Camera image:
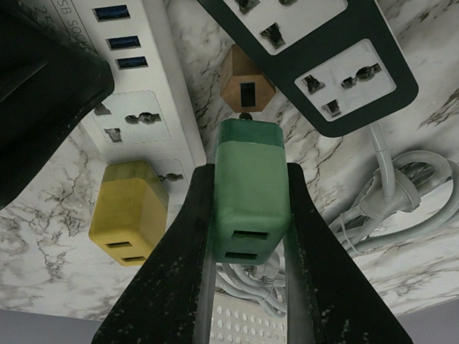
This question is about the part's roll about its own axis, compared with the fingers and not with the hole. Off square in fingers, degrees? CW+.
+11°

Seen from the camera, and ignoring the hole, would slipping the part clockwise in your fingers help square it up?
No

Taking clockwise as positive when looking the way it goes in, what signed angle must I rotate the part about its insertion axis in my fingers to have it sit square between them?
-11°

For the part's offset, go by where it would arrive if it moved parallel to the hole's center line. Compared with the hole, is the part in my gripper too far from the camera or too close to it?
It's too far from the camera.

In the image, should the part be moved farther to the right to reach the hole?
Yes

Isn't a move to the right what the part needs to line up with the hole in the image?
Yes

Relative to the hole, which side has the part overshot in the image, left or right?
Left

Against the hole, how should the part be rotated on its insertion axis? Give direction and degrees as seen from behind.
Anticlockwise 13°

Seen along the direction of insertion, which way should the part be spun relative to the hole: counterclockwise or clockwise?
It should be spun counterclockwise.

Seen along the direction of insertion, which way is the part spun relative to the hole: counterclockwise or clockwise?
It's spun clockwise.
